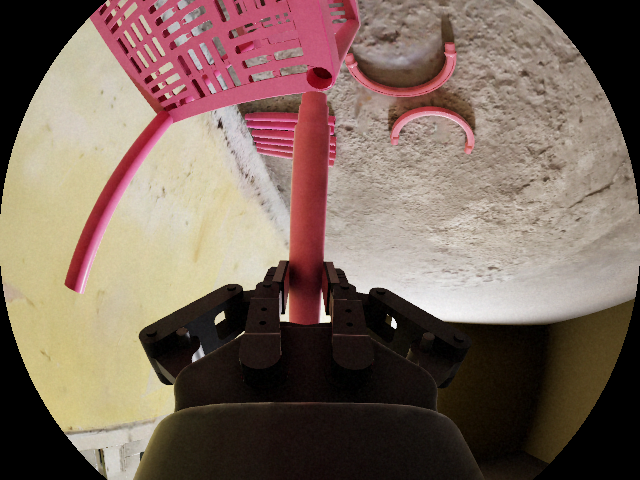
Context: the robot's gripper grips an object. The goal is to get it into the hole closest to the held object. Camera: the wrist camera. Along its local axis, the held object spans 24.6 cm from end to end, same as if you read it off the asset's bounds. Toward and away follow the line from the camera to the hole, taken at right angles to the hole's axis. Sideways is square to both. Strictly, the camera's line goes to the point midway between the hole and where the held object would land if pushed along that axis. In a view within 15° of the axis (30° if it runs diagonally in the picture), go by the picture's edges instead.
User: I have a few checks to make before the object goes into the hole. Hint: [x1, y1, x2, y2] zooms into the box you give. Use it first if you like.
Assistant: [230, 50, 410, 230]
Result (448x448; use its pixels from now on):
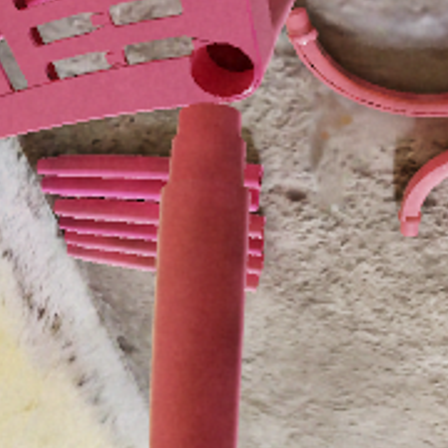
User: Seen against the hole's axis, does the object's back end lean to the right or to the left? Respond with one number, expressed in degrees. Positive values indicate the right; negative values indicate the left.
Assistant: 20
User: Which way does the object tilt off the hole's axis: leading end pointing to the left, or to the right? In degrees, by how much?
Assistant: left, 20°
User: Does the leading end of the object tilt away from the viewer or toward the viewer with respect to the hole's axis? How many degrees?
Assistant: toward, 30°
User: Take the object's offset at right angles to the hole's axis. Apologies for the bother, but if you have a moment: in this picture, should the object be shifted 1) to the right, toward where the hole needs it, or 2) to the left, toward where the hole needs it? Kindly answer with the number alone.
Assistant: 2
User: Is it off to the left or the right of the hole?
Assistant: right
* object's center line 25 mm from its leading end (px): (205, 194)
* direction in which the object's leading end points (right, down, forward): [0.05, -0.98, -0.20]
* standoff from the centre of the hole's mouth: 30.8 mm
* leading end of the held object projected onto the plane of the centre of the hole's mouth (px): (232, 73)
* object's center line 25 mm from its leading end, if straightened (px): (187, 161)
